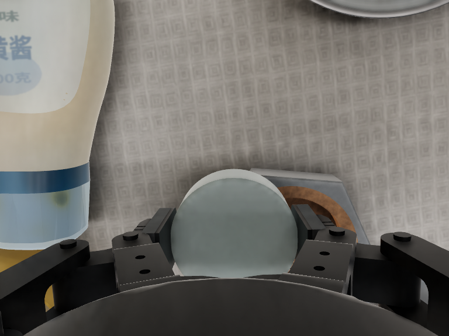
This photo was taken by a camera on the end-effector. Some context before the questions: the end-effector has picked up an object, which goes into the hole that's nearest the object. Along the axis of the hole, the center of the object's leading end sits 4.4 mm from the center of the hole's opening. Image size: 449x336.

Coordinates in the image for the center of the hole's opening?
x=290, y=251
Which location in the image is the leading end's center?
x=234, y=224
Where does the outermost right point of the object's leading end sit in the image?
x=289, y=212
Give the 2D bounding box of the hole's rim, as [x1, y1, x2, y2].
[234, 197, 346, 303]
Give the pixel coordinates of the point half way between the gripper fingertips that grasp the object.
x=234, y=230
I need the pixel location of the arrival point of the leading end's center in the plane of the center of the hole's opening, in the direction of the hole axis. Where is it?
x=234, y=221
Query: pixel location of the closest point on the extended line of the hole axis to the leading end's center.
x=291, y=255
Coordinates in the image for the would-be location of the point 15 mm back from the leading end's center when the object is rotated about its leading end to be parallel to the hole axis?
x=233, y=234
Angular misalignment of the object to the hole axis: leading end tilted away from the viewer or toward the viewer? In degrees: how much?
1 degree toward
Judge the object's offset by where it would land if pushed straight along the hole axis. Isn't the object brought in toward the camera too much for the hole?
Yes
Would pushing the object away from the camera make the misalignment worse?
No
